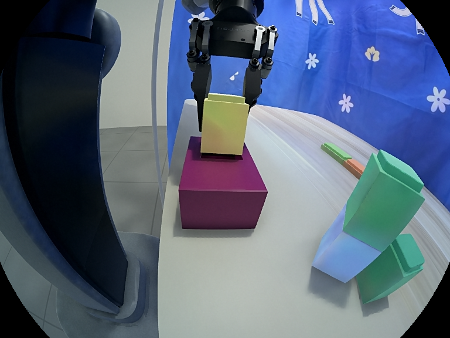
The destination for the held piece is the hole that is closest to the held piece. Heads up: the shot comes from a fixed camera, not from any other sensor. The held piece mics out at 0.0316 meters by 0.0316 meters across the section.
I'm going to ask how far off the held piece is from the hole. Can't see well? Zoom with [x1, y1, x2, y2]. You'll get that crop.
[160, 70, 280, 190]
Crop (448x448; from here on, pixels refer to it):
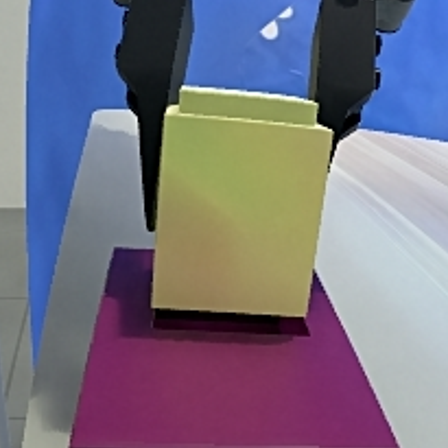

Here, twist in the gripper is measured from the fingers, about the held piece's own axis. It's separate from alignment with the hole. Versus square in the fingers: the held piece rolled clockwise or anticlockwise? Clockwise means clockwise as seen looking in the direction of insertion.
Anticlockwise

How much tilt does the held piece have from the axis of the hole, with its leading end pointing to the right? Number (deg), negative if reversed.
0

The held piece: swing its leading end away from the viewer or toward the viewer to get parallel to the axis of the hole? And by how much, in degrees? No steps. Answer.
5° away

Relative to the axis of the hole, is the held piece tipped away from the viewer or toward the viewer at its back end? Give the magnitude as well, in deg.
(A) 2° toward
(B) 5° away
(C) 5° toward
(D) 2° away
B

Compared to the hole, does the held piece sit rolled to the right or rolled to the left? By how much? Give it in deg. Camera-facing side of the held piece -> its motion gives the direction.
1° left

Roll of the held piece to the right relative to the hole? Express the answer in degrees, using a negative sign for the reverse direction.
-1

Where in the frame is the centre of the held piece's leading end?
(224, 286)

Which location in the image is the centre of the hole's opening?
(226, 297)

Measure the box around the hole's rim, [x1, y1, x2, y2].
[152, 265, 310, 336]

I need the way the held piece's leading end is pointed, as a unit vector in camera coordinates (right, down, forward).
[-0.10, 0.89, 0.45]

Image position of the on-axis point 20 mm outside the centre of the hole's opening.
(235, 213)

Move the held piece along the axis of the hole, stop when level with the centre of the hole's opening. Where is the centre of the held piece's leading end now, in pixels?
(223, 297)
